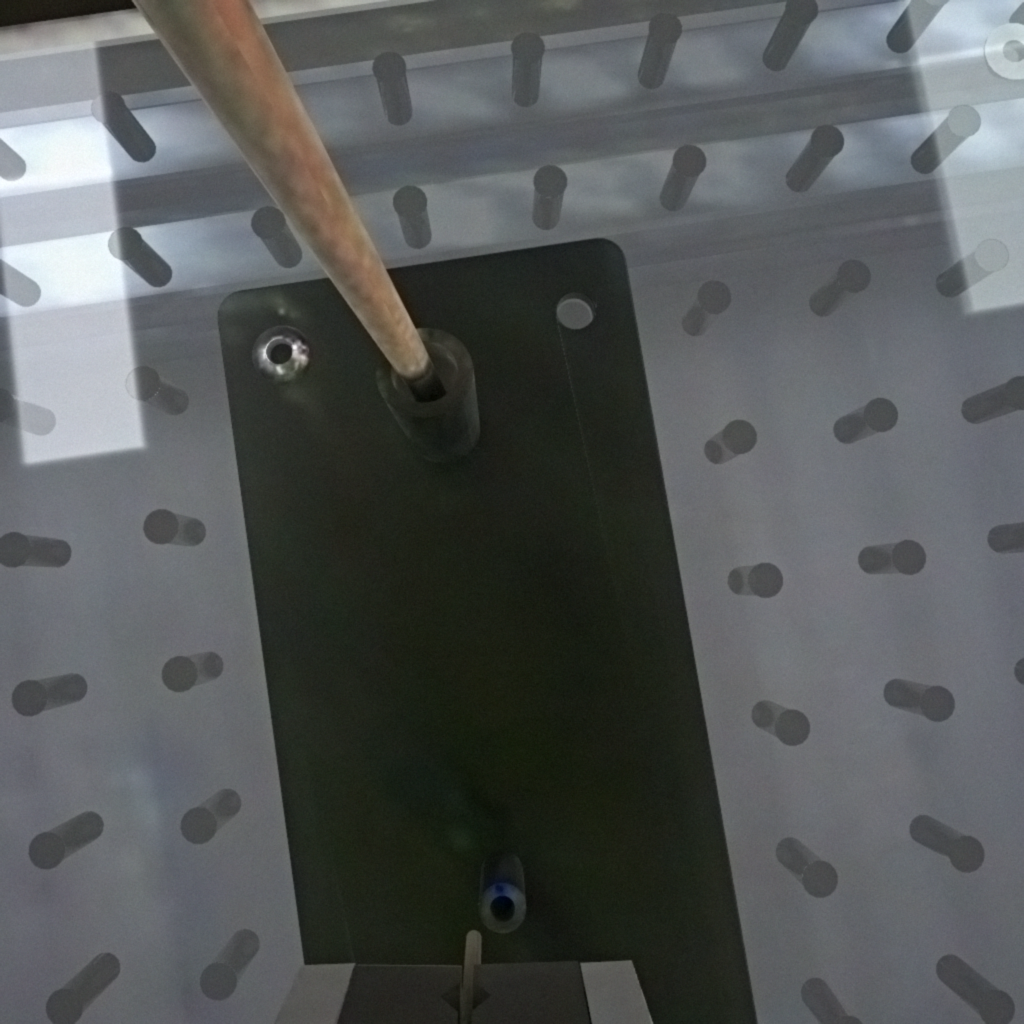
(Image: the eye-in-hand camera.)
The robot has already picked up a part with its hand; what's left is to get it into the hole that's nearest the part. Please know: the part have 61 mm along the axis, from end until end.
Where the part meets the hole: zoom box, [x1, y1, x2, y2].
[380, 844, 560, 1024]
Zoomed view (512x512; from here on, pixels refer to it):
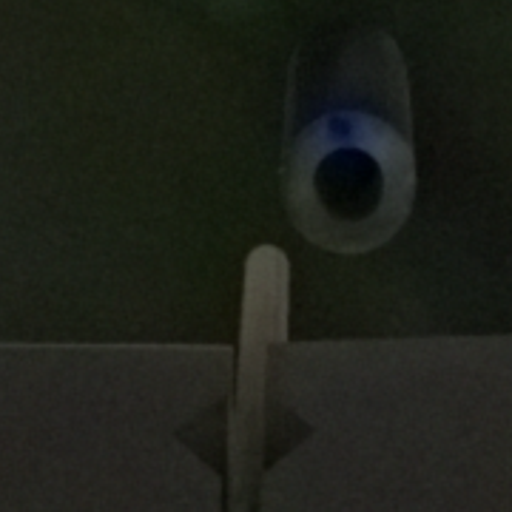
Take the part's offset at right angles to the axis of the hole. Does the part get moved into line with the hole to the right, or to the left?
right
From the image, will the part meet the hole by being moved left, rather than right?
No
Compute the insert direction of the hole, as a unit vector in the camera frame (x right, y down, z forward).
[-0.01, 0.08, 1.00]
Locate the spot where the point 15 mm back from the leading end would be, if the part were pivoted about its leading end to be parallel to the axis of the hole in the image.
[256, 411]
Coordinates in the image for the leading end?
[267, 265]
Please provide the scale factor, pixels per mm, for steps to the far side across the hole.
20.6
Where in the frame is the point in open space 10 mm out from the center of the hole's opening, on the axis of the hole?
[349, 262]
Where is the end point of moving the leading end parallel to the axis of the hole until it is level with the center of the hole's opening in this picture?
[272, 185]
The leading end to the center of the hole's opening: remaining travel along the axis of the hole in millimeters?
10.3 mm
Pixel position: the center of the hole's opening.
[348, 184]
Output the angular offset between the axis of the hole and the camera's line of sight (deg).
19.2
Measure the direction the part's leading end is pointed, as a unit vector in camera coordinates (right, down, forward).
[-0.03, 0.14, 0.99]
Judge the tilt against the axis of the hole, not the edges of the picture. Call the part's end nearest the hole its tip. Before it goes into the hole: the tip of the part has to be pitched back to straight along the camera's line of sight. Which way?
Toward the lens
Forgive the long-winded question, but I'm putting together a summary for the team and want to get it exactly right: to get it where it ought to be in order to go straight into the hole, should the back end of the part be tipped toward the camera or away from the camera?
Away
